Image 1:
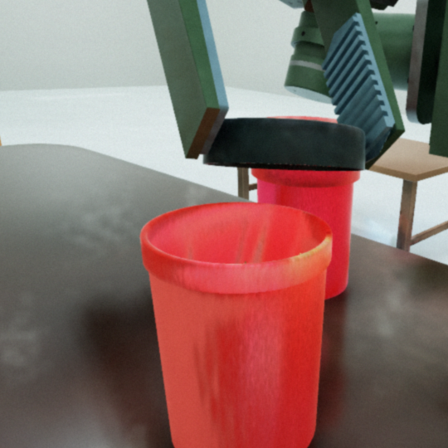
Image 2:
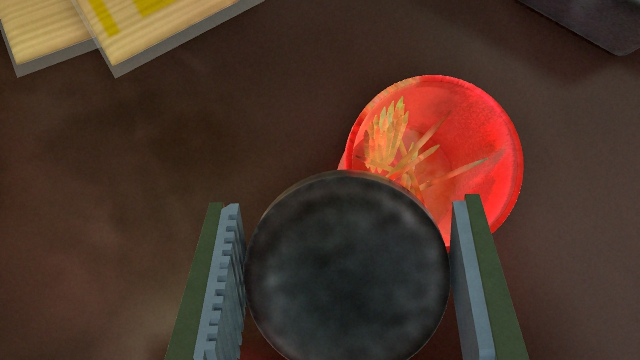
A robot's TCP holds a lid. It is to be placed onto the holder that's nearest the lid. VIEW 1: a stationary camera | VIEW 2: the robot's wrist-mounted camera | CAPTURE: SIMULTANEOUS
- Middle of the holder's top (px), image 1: (239, 228)
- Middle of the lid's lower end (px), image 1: (285, 167)
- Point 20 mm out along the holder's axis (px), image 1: (237, 153)
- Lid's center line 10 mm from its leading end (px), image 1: (285, 135)
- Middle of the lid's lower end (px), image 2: (347, 267)
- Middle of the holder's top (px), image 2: (435, 162)
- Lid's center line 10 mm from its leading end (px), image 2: (346, 278)
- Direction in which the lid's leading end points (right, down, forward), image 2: [0.05, -0.14, 0.99]
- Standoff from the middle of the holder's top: 8 mm
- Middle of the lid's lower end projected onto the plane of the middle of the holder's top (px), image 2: (344, 267)
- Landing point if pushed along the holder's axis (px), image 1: (284, 192)
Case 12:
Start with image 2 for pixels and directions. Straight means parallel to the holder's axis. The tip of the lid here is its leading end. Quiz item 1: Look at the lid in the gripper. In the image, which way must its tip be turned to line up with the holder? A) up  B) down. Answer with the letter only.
B
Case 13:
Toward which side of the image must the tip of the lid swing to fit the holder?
Left
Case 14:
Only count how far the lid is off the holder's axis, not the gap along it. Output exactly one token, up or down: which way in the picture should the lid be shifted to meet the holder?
up
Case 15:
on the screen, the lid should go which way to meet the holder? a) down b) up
b
